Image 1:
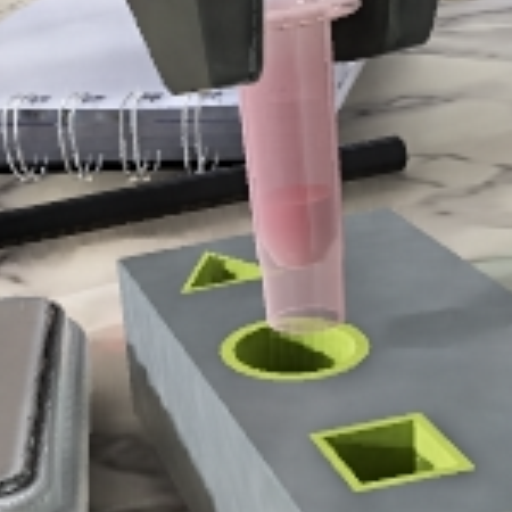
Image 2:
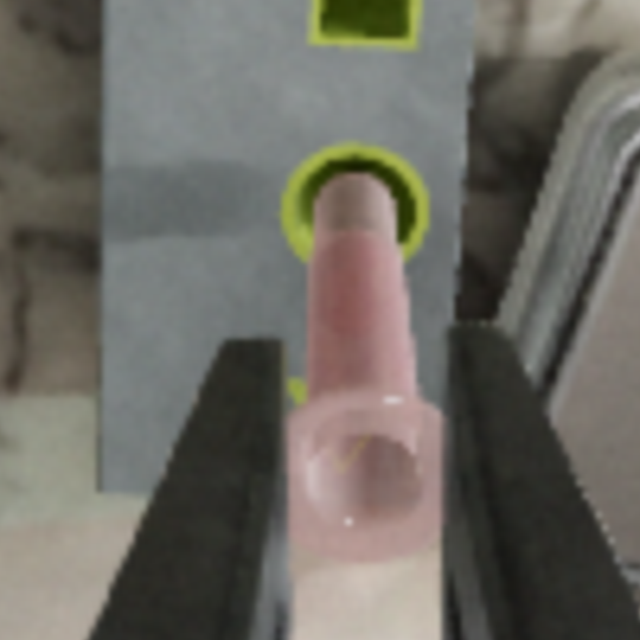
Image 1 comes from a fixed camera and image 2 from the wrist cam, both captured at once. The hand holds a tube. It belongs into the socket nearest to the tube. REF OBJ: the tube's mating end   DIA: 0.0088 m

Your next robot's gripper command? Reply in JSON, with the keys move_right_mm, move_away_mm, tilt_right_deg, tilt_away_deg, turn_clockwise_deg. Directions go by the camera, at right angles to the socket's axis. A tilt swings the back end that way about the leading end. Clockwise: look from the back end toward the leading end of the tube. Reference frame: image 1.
{"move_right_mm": -1.5, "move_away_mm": 3.0, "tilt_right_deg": 2, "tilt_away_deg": -4, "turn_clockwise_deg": 0}
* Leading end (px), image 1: [306, 319]
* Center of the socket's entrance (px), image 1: [293, 347]
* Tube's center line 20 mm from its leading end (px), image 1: [289, 131]
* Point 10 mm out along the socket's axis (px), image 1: [288, 261]
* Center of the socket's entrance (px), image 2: [355, 212]
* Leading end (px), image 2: [353, 207]
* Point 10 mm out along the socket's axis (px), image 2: [357, 271]
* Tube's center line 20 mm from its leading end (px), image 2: [359, 356]
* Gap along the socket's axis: 0.0046 m
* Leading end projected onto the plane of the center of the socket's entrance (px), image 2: [352, 182]
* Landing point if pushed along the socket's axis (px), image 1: [308, 359]
